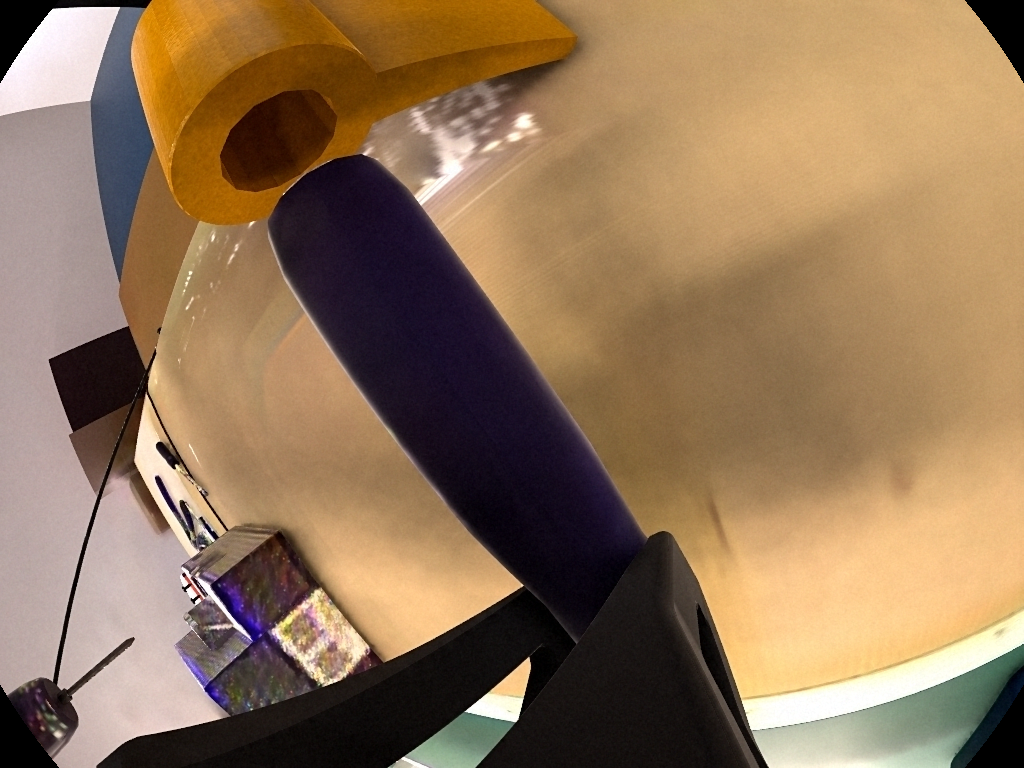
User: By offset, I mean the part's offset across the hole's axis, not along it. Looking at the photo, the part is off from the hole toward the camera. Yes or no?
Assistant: Yes

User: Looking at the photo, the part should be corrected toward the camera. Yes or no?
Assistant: No

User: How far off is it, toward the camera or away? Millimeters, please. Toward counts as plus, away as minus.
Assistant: +7 mm

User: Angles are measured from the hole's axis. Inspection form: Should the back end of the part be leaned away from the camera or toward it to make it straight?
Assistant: The back end should be leaned 5° toward the camera.

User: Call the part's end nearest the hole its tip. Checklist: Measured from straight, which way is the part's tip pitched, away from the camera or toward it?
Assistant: The tip is pitched 5° toward the camera.
